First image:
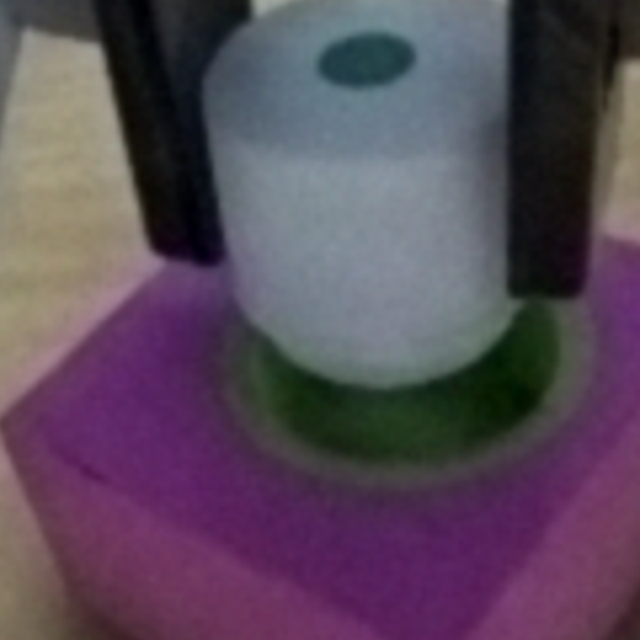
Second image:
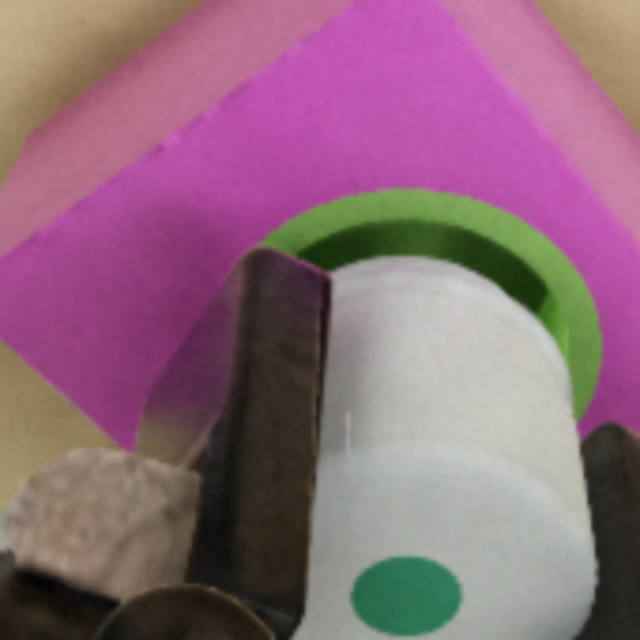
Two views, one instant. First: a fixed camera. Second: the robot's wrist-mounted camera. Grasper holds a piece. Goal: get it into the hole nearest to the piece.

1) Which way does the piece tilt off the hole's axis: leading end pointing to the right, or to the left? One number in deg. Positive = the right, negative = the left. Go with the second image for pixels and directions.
-1
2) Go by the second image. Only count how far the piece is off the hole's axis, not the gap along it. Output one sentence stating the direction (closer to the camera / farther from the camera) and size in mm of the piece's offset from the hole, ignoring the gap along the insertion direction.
The piece is 2.3 mm closer to the camera.
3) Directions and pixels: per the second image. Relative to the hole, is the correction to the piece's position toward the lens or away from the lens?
Away from the lens
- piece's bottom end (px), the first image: (385, 297)
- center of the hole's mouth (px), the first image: (400, 344)
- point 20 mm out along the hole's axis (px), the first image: (384, 194)
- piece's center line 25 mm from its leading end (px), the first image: (369, 94)
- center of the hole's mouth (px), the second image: (406, 357)
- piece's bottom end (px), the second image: (401, 368)
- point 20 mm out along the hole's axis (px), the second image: (404, 497)
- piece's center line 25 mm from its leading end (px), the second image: (405, 562)
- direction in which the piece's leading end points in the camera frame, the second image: [-0.02, -0.51, 0.86]
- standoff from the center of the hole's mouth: 4.9 mm
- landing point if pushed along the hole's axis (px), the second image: (402, 337)
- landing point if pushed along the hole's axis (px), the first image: (389, 330)
